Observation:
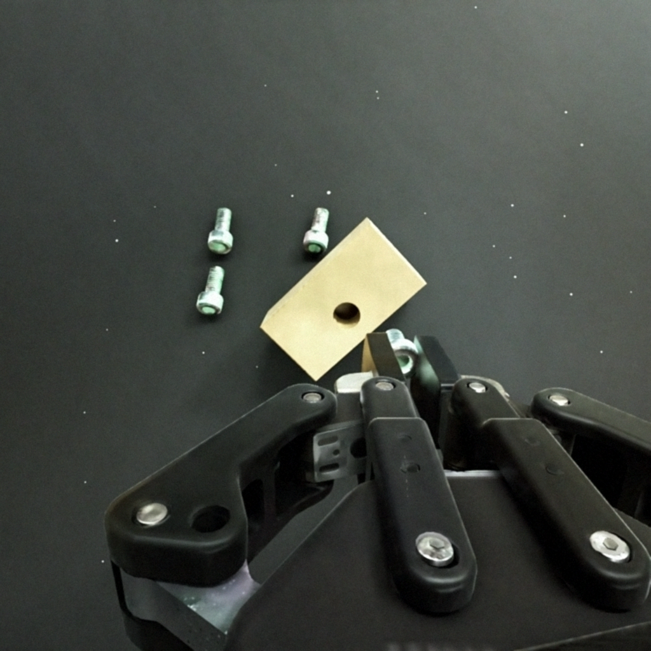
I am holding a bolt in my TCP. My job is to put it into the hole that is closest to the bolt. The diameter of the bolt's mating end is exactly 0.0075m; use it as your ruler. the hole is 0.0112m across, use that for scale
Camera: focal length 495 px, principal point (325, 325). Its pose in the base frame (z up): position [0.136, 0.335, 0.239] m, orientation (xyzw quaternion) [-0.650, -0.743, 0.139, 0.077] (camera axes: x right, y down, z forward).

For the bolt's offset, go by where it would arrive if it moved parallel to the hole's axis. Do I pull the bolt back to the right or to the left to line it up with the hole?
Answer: left
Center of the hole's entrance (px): (346, 315)
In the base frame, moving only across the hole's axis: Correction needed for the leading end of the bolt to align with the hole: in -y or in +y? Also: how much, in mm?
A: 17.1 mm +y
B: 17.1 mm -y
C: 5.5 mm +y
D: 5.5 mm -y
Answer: B
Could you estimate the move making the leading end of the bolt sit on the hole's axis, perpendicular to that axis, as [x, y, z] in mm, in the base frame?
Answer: [-0.8, -17.1, 2.9]
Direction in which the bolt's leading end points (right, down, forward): [0.00, -0.32, 0.95]
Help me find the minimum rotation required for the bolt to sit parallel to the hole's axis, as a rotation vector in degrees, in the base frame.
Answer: [1, -2, -1]
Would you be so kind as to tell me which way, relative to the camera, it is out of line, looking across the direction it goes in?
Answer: Away from the camera
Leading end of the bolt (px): (393, 338)
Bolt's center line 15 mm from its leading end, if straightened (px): (398, 352)
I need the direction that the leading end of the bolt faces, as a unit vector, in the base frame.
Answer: [-0.58, -0.14, -0.80]
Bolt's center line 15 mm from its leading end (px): (398, 353)
